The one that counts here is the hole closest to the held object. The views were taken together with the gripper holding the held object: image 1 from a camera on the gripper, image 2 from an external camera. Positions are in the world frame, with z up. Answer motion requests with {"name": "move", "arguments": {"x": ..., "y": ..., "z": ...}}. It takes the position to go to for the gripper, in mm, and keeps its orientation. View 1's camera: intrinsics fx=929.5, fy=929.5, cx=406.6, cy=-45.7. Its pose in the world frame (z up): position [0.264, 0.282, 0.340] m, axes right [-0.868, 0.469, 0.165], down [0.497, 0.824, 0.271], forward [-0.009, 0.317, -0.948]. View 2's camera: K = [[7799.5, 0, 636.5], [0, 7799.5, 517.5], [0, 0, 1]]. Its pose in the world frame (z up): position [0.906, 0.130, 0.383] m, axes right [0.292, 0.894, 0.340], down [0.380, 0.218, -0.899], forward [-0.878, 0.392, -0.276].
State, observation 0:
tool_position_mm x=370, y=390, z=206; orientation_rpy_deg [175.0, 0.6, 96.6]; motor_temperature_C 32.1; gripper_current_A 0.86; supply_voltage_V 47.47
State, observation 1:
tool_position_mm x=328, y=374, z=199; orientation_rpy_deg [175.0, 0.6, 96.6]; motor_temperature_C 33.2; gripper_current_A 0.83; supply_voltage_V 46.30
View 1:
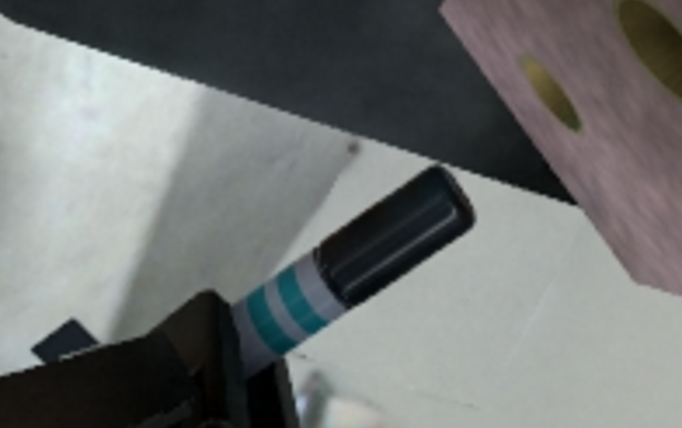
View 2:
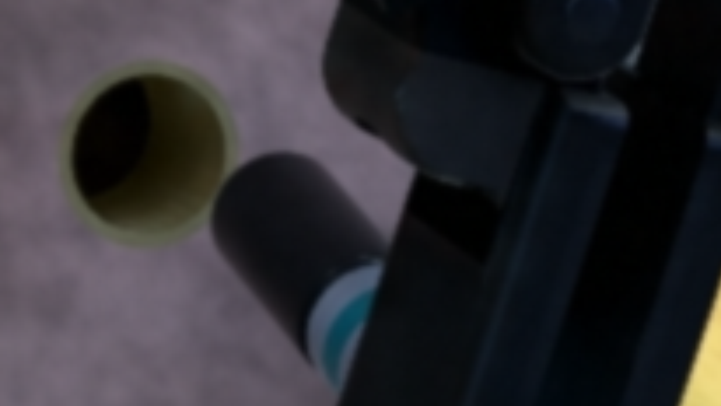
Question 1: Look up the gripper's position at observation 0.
x=370, y=390, z=206
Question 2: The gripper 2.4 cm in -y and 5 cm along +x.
{"name": "move", "arguments": {"x": 378, "y": 350, "z": 199}}
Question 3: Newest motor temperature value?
33.2 C
